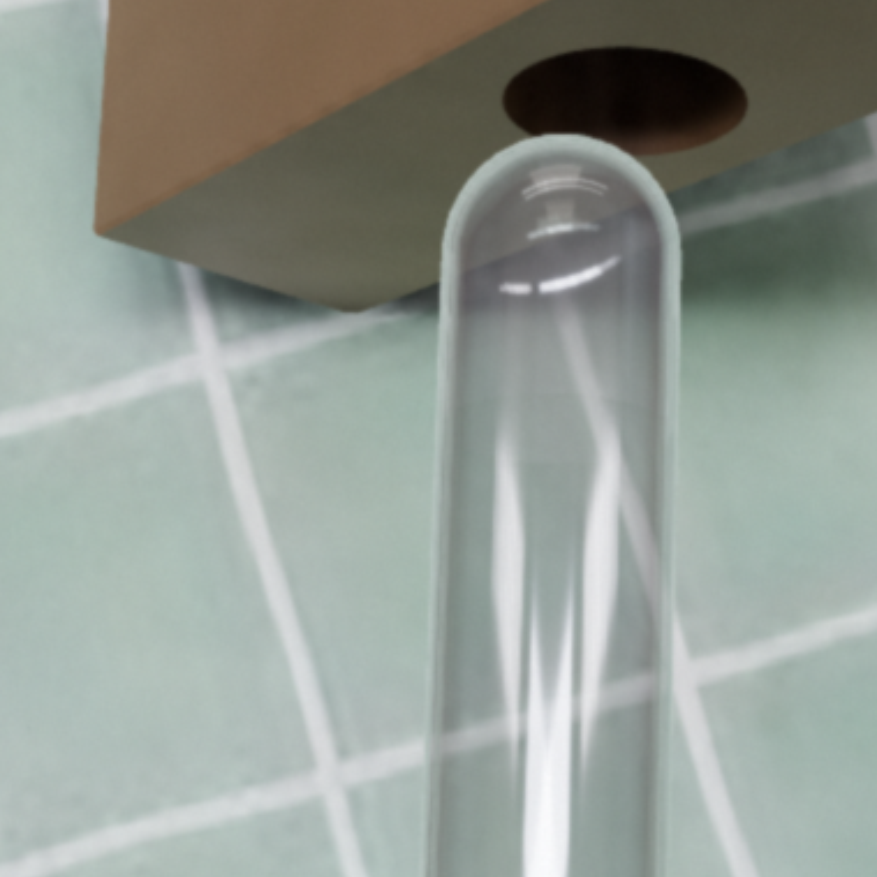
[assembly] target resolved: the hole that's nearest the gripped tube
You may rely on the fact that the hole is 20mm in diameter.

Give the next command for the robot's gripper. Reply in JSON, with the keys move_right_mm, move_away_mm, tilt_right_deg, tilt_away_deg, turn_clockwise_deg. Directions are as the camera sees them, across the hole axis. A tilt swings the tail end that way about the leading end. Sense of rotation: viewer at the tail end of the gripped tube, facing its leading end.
{"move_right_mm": 4.8, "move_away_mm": 0.2, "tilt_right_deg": -1, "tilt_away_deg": 2, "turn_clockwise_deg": 0}
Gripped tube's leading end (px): [564, 146]
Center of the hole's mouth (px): [624, 104]
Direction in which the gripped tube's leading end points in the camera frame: [0.03, -0.99, 0.14]
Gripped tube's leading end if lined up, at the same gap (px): [623, 148]
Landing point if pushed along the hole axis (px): [566, 102]
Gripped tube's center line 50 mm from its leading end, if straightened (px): [539, 753]
